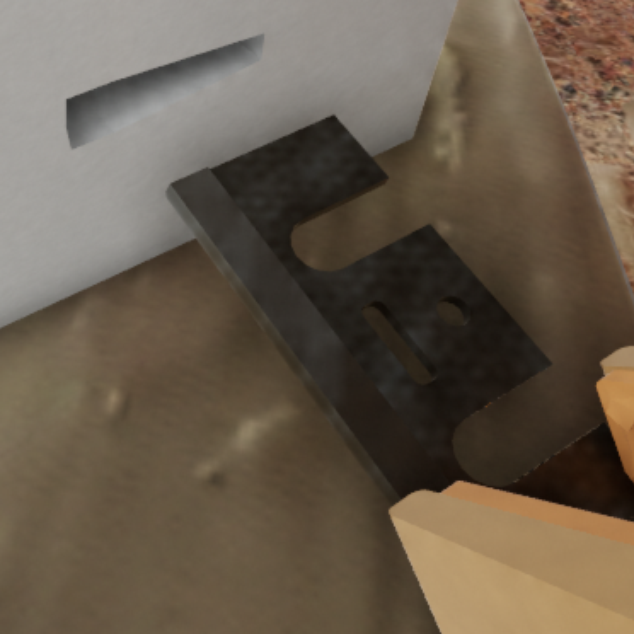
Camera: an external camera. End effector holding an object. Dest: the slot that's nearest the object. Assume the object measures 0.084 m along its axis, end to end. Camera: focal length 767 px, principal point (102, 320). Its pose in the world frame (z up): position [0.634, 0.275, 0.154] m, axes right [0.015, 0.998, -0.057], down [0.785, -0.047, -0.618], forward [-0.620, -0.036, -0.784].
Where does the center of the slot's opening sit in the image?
(168, 86)
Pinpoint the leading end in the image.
(251, 153)
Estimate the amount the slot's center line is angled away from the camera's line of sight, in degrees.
47 degrees
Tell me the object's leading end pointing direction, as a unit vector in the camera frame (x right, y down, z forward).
[-0.50, -0.79, 0.36]
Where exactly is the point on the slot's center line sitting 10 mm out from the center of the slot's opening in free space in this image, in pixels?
(213, 127)
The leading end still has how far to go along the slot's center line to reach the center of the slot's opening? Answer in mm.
14 mm
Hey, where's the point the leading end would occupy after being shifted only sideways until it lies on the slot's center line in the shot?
(232, 145)
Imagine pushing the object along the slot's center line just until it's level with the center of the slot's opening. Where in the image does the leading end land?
(187, 95)
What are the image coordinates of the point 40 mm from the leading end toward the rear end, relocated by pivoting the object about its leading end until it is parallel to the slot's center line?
(514, 391)
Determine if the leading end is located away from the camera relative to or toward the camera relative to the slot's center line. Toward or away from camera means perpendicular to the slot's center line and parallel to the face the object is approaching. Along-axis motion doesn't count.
Away
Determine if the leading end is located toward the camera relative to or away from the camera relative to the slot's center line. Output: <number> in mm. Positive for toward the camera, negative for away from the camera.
-4
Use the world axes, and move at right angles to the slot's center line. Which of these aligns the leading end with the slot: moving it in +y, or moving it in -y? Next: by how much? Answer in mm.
-y, 3 mm
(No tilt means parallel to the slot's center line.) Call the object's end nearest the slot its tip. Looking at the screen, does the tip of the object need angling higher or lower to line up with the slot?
Lower
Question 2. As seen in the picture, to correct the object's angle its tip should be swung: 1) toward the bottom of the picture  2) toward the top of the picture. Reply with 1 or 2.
1
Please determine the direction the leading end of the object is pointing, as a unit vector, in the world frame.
[-0.85, -0.47, 0.24]
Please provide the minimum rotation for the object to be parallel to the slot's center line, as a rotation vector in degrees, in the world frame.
[7, -12, -1]
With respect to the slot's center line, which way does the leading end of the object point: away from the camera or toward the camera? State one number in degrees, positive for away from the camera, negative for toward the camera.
-11
